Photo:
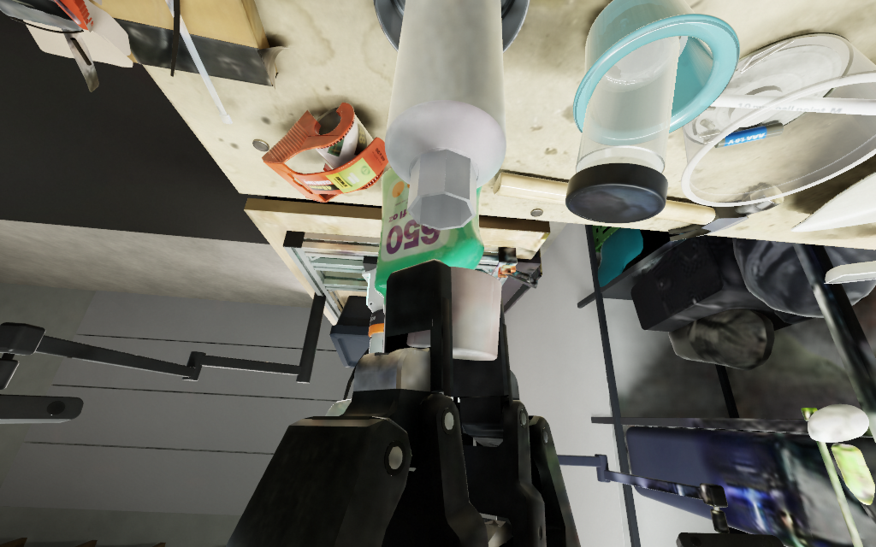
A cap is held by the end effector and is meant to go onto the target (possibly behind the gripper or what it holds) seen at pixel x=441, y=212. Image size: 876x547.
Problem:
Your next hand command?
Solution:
Tilt the cap's rear end 4 degrees right and 5 degrees towards the camera, pivoting on its leading end. Move the cap 6.3 mm left. Then push it straight on.
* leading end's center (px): [455, 281]
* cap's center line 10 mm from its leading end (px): [452, 308]
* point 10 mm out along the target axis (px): [440, 235]
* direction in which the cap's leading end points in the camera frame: [0.12, -0.94, 0.31]
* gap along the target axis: 28.9 mm
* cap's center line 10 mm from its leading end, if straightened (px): [454, 308]
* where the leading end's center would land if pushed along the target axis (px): [457, 212]
